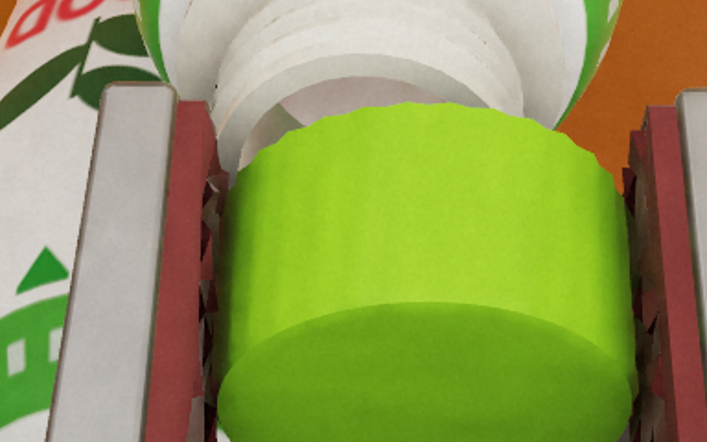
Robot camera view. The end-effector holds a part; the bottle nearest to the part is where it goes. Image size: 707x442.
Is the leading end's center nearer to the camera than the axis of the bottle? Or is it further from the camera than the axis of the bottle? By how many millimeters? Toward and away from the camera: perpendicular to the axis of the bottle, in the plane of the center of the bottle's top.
nearer, 0.3 mm

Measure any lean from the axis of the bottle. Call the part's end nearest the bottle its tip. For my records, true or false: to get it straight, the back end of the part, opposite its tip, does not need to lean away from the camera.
True

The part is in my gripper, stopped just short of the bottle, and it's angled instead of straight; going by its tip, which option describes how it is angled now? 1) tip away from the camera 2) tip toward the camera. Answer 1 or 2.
2

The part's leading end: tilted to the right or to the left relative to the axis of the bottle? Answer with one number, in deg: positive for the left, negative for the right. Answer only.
+1

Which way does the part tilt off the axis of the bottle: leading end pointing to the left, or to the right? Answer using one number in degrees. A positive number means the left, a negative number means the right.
+1

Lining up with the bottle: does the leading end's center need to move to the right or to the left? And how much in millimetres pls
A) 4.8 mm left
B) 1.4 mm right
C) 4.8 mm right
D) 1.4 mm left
A

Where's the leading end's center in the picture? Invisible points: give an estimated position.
(423, 231)

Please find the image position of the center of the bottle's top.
(365, 181)

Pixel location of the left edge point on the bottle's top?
(210, 177)

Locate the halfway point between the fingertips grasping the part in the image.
(424, 156)

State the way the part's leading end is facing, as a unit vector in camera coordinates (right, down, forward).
[-0.01, -0.78, 0.63]

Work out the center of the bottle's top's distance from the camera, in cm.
13.2 cm

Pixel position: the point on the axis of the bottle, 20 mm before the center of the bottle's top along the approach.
(355, 352)

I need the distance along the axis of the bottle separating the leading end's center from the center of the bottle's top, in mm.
6.5 mm

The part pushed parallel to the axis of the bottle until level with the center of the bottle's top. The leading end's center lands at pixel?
(424, 181)

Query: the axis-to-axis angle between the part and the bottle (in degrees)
16 degrees
